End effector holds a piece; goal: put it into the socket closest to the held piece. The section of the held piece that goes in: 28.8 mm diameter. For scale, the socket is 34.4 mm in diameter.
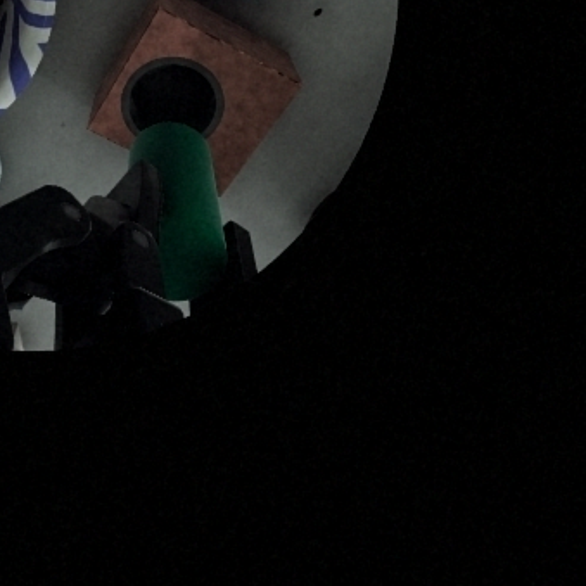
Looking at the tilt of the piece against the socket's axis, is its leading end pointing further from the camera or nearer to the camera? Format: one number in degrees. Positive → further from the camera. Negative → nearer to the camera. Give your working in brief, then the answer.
If it were straight, the piece would be seen about 29° from end-on
It's seen about 28° from end-on
Its back end leans 29 - 28 = 1° nearer to the camera, so its leading end points further from the camera
Final answer: 1

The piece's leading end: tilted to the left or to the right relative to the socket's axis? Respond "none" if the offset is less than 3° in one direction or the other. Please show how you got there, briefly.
Leading end at [169, 158]
50 mm back along its center line: [172, 239]
If it were straight, that would be at [169, 243]
The difference has a component of 2.9 px to the right
At about 3.52 px/mm, that's 2.9 / 3.52 = 0.8 mm
Its back end leans asin(0.8 / 50) = 1° that way, so its leading end points to the left
Final answer: none

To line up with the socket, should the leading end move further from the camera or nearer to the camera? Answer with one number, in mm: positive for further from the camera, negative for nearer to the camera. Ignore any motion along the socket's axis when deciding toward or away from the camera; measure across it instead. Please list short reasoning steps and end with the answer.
Leading end at [169, 158], socket at [172, 105]
Gap along the axis ≈ 33.3 mm
Pushed straight in, it lands at [169, 117]
Its miss has a component of 12.4 px further from the camera
Scale that way ≈ 2.28 px/mm
Offset = 12.4 / 2.28 = 5.4 mm
Final answer: -5.4

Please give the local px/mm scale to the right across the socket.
2.5

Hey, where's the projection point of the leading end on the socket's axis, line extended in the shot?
[172, 144]
